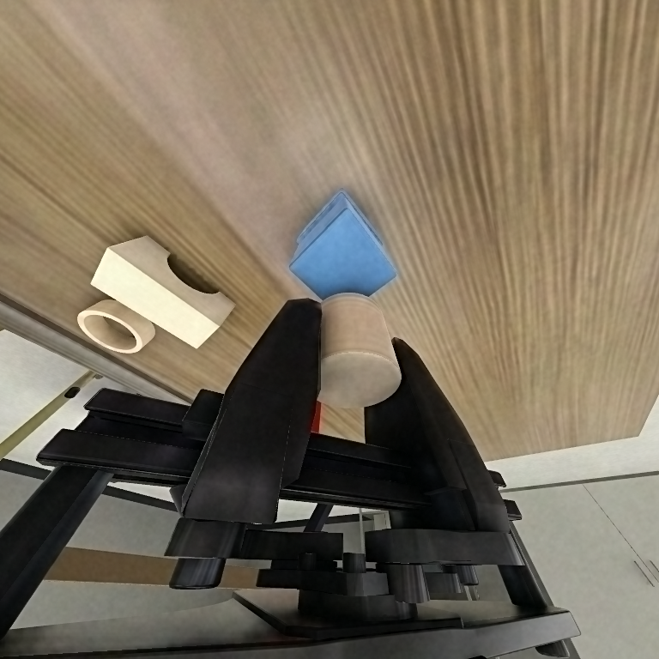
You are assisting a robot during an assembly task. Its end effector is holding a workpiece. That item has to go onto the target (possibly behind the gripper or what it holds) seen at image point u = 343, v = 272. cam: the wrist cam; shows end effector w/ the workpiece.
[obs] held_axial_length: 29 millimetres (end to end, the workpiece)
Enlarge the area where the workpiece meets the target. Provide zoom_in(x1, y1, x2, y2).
zoom_in(190, 150, 480, 440)
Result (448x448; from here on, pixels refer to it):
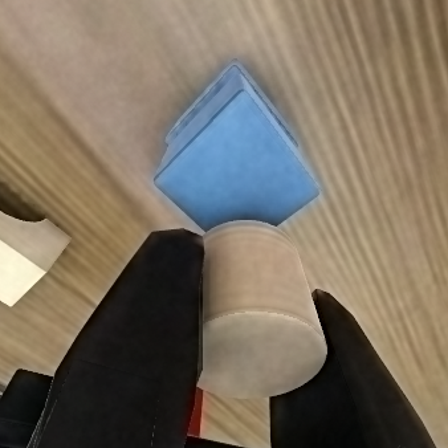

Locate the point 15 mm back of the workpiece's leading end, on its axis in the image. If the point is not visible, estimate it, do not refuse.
[246, 308]

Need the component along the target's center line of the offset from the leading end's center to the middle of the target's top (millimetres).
3.9

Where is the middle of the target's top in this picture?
[237, 188]

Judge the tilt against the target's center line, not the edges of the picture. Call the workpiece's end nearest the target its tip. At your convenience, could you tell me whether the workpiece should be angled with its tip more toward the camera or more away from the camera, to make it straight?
Away

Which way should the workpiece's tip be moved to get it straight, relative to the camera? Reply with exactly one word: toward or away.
away

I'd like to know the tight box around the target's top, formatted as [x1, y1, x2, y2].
[149, 86, 325, 260]

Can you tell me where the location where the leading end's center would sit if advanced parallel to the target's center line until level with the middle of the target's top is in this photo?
[242, 257]

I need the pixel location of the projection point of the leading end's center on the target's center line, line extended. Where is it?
[237, 195]

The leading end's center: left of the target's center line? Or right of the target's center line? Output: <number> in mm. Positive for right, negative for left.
0.2

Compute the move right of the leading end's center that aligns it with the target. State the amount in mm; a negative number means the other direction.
-0.2

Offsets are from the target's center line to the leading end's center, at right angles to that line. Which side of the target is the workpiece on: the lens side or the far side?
the far side

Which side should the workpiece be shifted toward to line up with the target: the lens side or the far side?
the lens side

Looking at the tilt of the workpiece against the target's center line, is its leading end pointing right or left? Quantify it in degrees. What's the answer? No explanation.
1.1° left

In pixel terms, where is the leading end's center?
[242, 266]

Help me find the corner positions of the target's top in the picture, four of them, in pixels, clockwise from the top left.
[243, 86], [325, 194], [233, 260], [149, 183]

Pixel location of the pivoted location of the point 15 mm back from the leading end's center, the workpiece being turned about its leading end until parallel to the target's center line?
[244, 305]

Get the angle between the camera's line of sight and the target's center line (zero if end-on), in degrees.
22.5
